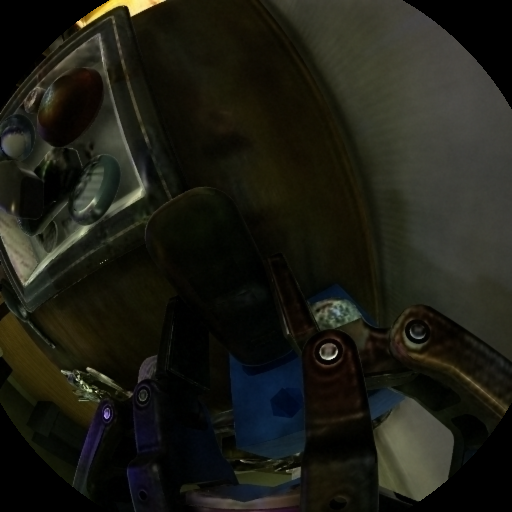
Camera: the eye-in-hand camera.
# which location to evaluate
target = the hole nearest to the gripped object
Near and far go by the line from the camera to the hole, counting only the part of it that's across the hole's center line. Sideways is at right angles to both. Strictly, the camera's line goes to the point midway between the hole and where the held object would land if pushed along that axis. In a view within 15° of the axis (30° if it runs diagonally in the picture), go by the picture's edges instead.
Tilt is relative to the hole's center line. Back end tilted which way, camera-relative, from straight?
Toward the camera.
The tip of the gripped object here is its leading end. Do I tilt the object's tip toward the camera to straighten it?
Yes.
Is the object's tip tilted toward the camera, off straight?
No.
